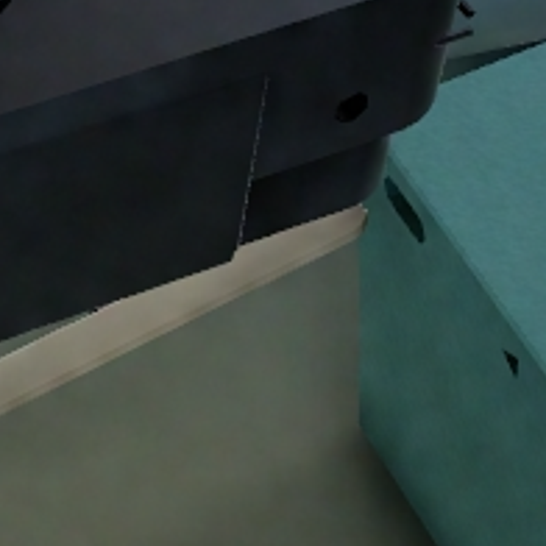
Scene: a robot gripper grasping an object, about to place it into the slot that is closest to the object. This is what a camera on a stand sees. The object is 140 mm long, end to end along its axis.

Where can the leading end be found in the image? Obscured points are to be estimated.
(364, 207)
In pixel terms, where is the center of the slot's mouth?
(404, 209)
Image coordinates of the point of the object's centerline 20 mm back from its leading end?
(192, 292)
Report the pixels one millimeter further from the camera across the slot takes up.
3.2
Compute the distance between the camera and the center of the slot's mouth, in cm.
26.2 cm
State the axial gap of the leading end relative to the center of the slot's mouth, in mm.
1.7 mm
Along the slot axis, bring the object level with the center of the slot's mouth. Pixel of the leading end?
(379, 201)
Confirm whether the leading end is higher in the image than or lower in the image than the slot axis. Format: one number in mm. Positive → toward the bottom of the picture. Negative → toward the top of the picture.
-1.7
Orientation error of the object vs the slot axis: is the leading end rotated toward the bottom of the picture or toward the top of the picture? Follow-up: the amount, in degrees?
Up, 4.1 degrees
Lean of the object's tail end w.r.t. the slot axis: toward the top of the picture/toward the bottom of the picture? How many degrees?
Down, 4.1 degrees
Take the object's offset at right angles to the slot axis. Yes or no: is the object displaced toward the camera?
No
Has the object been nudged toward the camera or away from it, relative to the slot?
Away from it
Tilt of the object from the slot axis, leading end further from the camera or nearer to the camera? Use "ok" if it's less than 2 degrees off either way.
ok
